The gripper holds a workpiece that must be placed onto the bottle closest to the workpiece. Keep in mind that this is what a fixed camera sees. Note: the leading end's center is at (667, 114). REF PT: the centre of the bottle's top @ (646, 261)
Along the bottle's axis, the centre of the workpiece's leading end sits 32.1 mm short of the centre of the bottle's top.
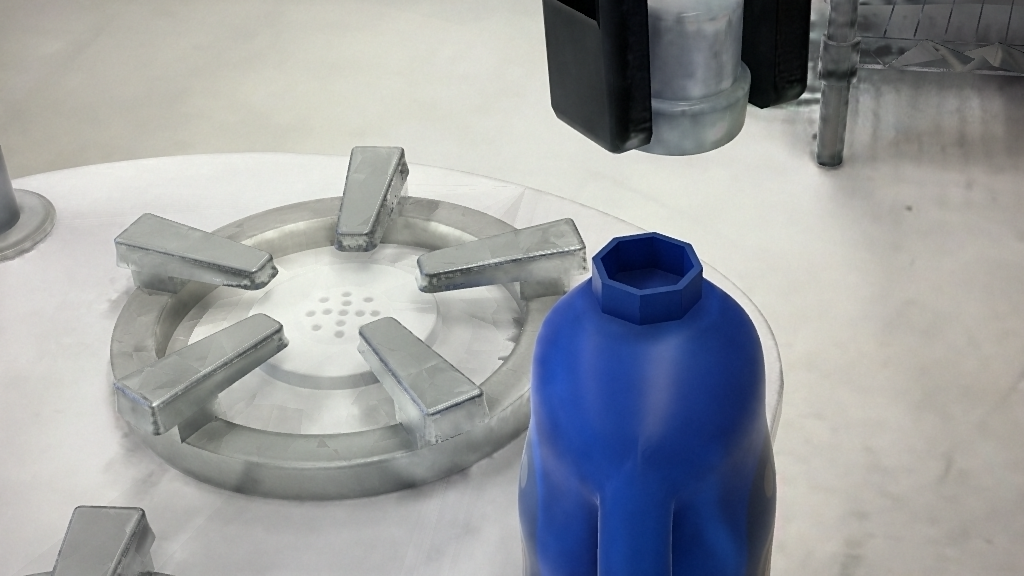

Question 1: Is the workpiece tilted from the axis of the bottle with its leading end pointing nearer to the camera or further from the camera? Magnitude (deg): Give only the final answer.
further, 5°
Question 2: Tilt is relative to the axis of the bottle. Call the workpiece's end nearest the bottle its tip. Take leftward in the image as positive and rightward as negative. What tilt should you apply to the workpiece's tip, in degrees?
-4°
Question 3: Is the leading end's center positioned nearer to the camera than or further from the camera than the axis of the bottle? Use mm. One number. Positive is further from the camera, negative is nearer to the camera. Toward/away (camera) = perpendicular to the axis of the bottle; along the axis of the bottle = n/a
-5
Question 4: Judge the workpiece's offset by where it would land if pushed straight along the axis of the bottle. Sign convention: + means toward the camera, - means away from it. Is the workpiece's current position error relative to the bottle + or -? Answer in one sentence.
The error is +.
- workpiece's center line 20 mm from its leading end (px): (680, 5)
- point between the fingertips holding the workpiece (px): (677, 107)
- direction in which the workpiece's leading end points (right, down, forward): [-0.02, 0.76, 0.65]
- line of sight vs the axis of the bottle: 56°
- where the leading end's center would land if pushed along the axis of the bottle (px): (665, 277)
